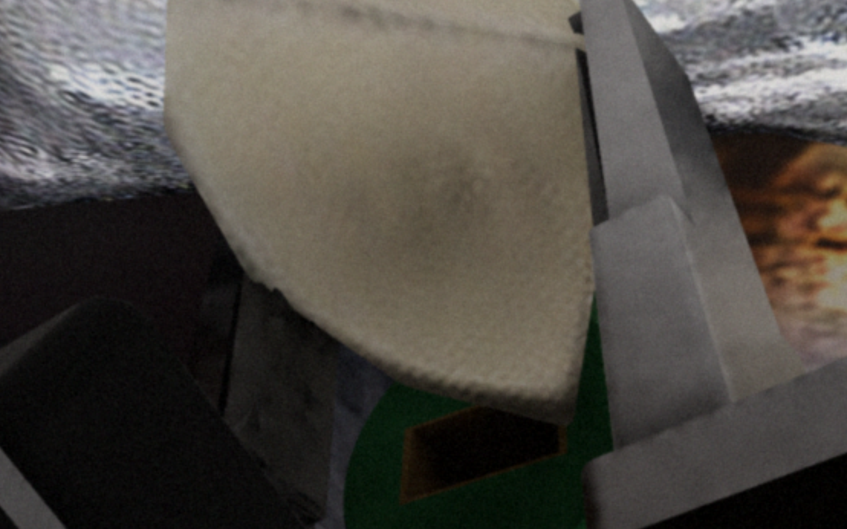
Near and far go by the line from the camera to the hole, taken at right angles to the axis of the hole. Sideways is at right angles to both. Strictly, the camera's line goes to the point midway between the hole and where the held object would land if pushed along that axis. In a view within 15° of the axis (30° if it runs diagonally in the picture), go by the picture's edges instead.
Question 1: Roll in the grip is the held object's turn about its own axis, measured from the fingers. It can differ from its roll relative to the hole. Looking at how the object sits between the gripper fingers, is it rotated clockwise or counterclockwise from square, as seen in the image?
Counterclockwise
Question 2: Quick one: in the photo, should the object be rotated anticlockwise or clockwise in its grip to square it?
It should be rotated clockwise in its grip.
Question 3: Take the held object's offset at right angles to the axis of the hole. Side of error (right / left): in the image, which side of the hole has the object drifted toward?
Right
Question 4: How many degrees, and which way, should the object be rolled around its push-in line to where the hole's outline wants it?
12° clockwise.
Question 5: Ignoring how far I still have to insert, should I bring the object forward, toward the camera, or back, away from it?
I should bring it back.
